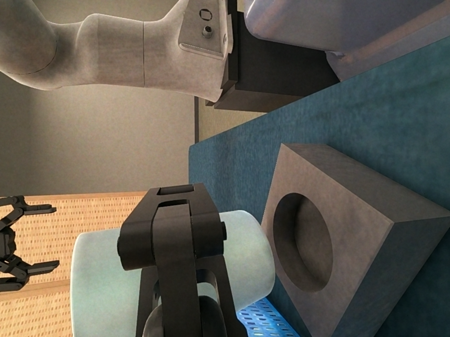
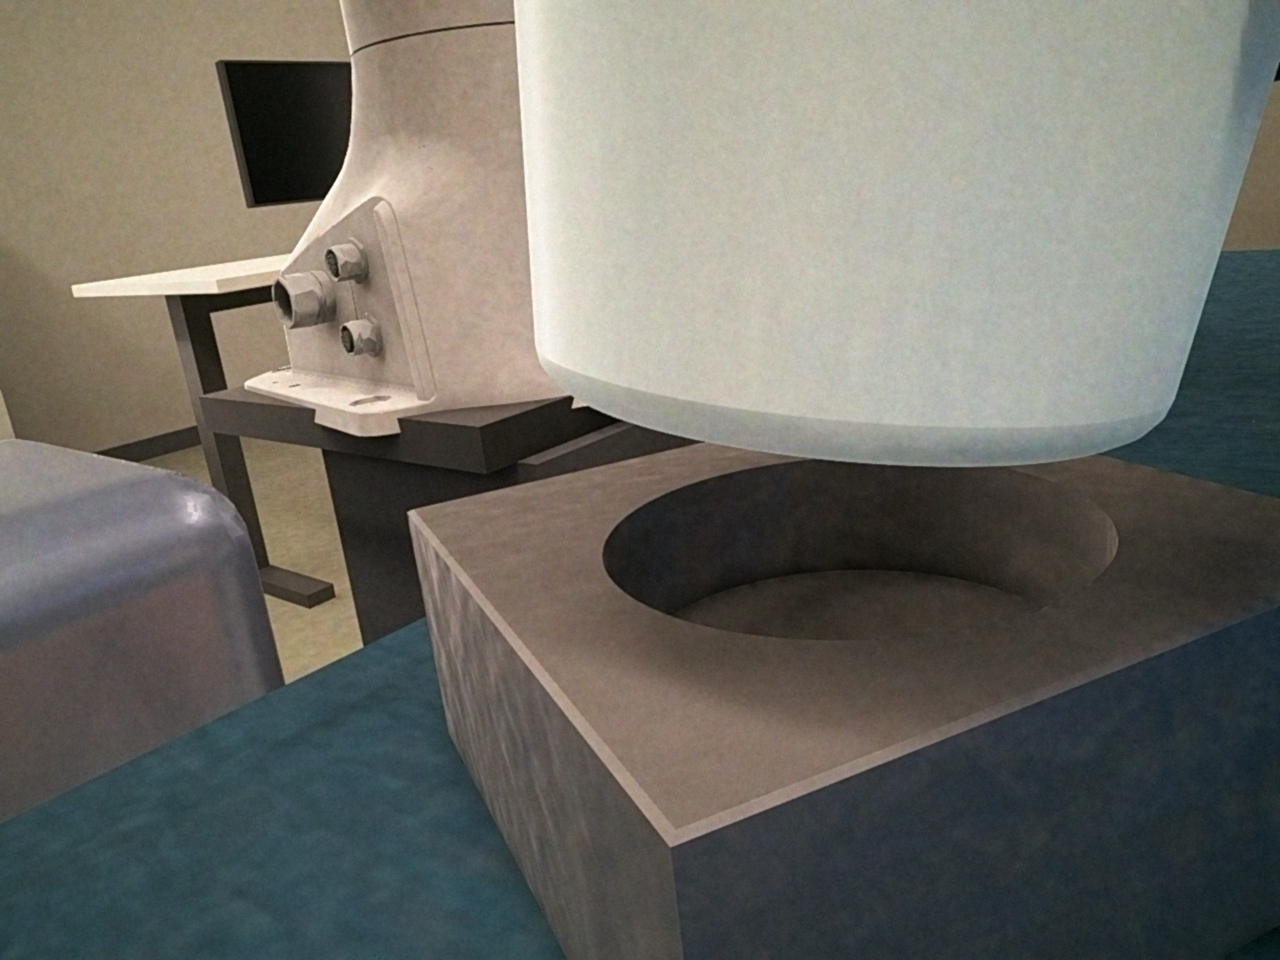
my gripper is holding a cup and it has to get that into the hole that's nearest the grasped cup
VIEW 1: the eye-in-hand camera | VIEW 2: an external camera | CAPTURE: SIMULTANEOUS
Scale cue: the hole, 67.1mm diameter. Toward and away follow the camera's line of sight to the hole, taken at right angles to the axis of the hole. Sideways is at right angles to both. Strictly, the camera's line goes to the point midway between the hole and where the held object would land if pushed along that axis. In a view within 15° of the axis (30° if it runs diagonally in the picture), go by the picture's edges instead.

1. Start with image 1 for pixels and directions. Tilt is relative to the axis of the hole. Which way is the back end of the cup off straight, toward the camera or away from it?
Toward the camera, by 3°.
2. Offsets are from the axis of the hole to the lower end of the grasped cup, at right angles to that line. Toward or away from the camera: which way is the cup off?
Away from the camera
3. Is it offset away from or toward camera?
Away
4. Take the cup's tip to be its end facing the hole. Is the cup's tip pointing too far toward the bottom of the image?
No
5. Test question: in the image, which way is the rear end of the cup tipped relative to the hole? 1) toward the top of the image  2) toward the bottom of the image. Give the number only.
2
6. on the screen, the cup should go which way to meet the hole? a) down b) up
b
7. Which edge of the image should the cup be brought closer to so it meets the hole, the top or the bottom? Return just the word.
top
